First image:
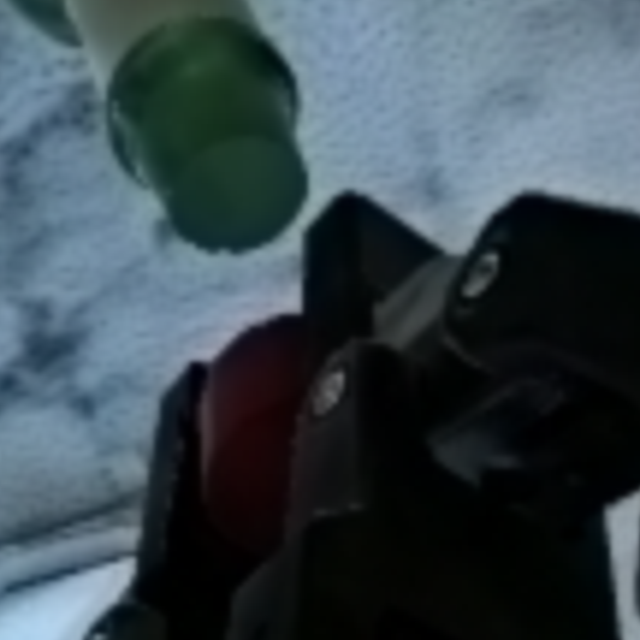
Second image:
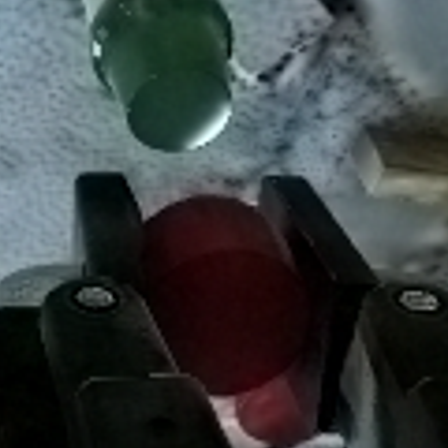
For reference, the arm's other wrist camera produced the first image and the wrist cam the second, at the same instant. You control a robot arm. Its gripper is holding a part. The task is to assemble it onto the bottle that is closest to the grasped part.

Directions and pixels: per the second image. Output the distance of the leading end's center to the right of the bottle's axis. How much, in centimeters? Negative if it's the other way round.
-0.2
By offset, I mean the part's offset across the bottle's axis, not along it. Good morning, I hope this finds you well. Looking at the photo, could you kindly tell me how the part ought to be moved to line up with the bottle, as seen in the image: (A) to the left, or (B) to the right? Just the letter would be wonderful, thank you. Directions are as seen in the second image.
B
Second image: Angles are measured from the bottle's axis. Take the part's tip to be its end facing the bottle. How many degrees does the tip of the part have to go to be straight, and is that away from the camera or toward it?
13°, toward the camera
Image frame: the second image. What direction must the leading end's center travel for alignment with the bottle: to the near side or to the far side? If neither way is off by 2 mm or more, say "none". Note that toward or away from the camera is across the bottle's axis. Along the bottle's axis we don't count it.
none
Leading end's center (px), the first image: (311, 399)
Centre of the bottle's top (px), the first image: (238, 196)
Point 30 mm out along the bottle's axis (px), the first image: (304, 355)
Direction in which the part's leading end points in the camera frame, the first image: [-0.11, -0.61, 0.79]
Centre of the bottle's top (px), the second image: (179, 111)
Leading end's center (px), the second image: (203, 265)
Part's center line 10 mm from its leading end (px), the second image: (215, 306)
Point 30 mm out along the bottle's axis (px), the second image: (214, 238)
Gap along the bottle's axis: 3.4 cm
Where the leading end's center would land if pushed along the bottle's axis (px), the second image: (165, 116)
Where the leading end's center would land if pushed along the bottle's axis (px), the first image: (235, 213)
